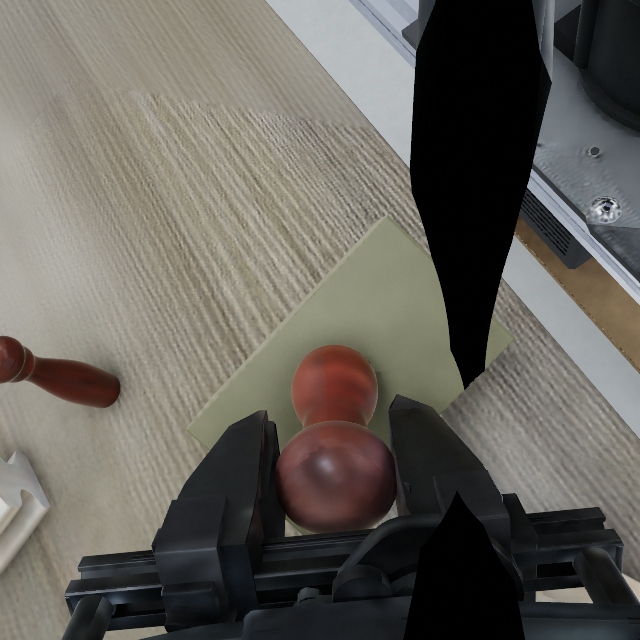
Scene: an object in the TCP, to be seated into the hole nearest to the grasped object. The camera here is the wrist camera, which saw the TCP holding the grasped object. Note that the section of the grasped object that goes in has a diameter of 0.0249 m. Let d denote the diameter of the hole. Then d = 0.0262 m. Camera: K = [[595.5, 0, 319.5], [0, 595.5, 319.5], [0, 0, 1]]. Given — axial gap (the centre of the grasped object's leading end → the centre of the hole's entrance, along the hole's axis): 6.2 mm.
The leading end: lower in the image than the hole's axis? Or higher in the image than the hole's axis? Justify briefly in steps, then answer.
Leading end at (334, 379), hole at (335, 386)
Gap along the axis ≈ 6.2 mm
Pushed straight in, it lands at (334, 375)
Its miss has a component of 11.5 px up in the image
Scale that way ≈ 3.18 px/mm
Offset = 11.5 / 3.18 = 3.6 mm
So: higher
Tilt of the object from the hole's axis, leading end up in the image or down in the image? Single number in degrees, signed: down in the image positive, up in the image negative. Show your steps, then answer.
Leading end at (334, 379)
50 mm back along its center line: (336, 488)
If it were straight, that would be at (336, 431)
The difference has a component of 59.9 px down in the image
At about 4.44 px/mm, that's 59.9 / 4.44 = 13.5 mm
Its back end leans asin(13.5 / 50) = 16° that way, so its leading end points up in the image
So: -16
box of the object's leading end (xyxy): [294, 343, 374, 414]
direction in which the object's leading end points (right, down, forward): [0.01, -0.38, 0.92]
